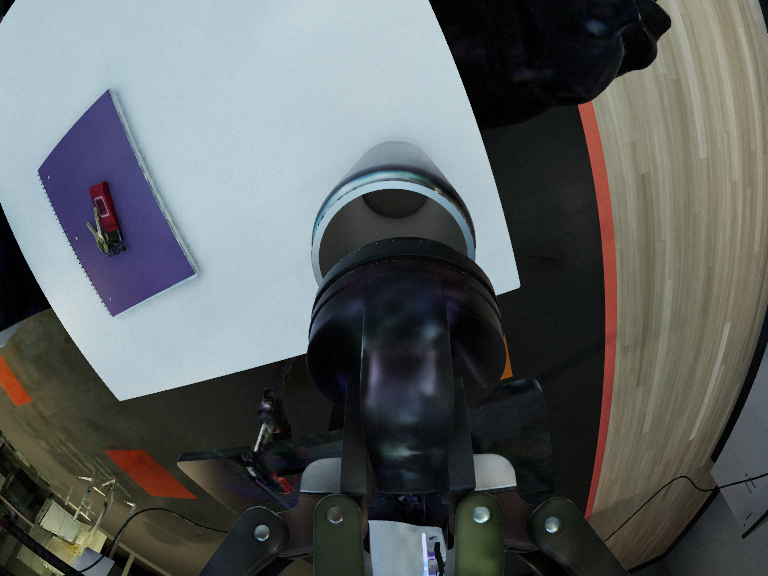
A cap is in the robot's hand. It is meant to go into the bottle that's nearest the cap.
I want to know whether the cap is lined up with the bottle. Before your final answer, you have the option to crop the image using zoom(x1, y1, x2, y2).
zoom(190, 70, 580, 460)
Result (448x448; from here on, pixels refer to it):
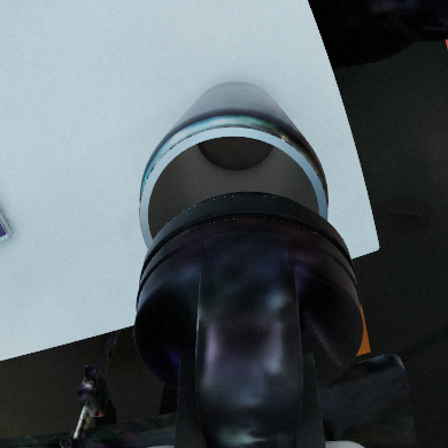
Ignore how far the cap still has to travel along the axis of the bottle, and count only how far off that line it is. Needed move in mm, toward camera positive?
13 mm
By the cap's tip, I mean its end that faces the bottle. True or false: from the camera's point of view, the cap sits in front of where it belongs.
False
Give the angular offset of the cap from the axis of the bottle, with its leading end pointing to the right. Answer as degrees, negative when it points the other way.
0
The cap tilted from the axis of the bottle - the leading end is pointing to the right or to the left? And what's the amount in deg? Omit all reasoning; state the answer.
0 degrees
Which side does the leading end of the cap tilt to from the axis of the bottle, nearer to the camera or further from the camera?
Nearer
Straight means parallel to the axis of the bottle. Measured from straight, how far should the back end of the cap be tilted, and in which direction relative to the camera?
11°, toward the camera
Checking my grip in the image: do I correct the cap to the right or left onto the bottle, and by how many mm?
Left, 5 mm
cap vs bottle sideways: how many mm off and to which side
5 mm, right
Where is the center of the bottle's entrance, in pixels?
[233, 221]
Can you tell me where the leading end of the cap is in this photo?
[247, 270]
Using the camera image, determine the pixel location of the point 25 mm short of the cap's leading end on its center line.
[248, 319]
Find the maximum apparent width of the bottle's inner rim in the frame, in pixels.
171
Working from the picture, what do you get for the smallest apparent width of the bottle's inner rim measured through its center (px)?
157
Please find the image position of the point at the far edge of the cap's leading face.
[247, 328]
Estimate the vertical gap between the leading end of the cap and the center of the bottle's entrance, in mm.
17
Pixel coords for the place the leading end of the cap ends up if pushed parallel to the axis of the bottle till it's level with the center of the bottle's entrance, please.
[246, 249]
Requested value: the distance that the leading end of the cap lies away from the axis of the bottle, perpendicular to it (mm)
14
